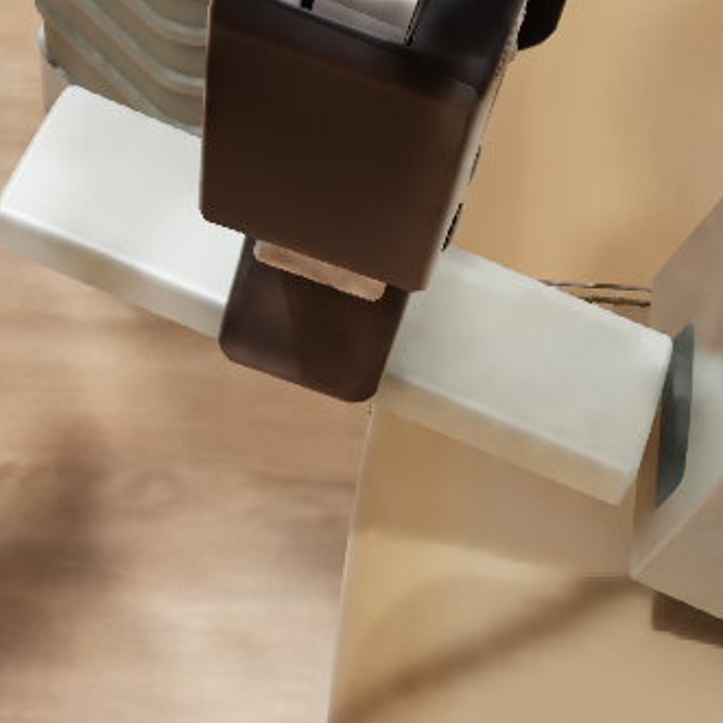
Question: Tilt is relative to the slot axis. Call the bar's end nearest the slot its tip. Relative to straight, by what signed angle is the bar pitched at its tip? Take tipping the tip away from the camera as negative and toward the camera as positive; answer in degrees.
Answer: +14.4°

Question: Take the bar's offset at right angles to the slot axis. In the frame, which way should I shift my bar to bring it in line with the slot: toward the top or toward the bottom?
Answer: top

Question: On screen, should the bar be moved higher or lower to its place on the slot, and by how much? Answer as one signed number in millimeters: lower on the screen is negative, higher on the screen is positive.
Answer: +2 mm

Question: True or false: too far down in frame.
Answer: True
